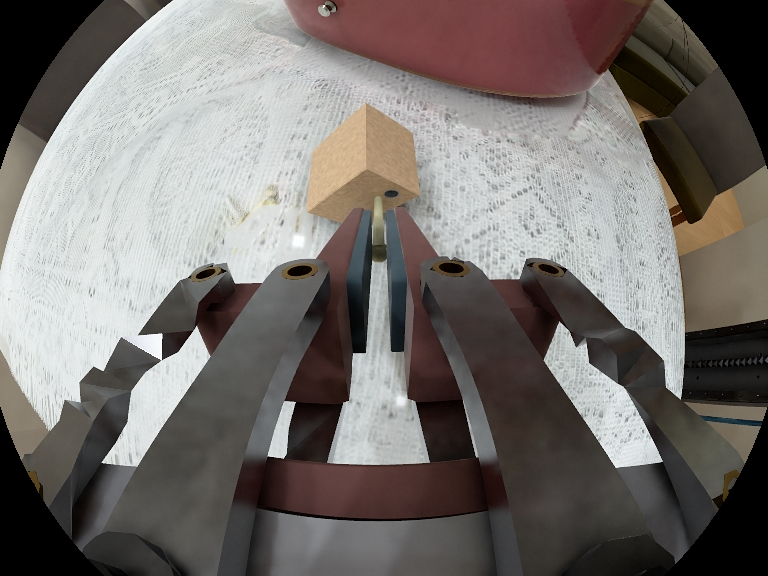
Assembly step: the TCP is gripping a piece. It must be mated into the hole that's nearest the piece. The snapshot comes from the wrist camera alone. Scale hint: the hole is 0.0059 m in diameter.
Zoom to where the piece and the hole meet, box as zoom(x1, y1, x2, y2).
zoom(330, 170, 440, 280)
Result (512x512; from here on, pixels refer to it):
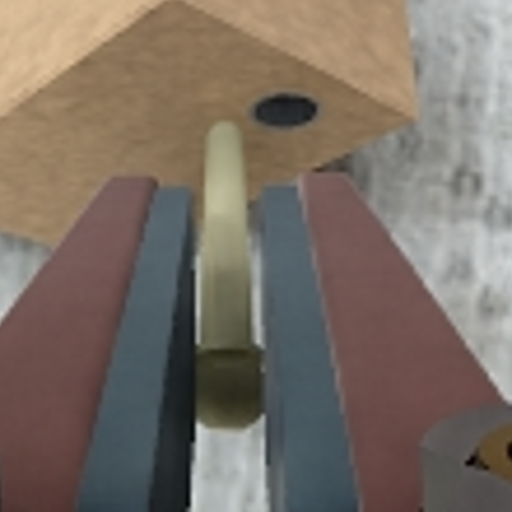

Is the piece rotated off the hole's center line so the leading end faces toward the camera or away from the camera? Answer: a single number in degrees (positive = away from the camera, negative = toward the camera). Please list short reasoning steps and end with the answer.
If it were straight, the piece would be seen about 60° from end-on
It's seen about 59° from end-on
Its back end leans 60 - 59 = 1° toward the camera, so its leading end points away from the camera
So: 1

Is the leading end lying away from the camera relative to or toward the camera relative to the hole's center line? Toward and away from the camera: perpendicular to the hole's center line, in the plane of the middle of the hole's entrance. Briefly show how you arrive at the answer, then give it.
Leading end at (224, 128), hole at (285, 111)
Gap along the axis ≈ 0.2 mm
Pushed straight in, it lands at (224, 126)
Its miss has a component of 12.1 px away from the camera
Scale that way ≈ 5.36 px/mm
Offset = 12.1 / 5.36 = 2.3 mm
So: Away

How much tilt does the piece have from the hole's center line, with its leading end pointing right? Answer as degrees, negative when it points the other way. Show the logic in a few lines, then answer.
Leading end at (224, 128)
30 mm back along its center line: (227, 428)
If it were straight, that would be at (234, 430)
The difference has a component of 6.9 px left
At about 11.6 px/mm, that's 6.9 / 11.6 = 0.6 mm
Its back end leans asin(0.6 / 30) = 1° that way, so its leading end points right
So: 1

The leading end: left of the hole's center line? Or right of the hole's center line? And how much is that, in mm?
Left, 5.7 mm

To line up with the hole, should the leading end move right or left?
Right

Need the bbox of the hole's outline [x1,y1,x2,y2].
[254, 95, 317, 127]

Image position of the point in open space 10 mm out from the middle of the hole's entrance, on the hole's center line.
(290, 206)

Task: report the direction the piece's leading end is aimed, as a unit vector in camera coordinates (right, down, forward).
[-0.02, -0.98, 0.22]
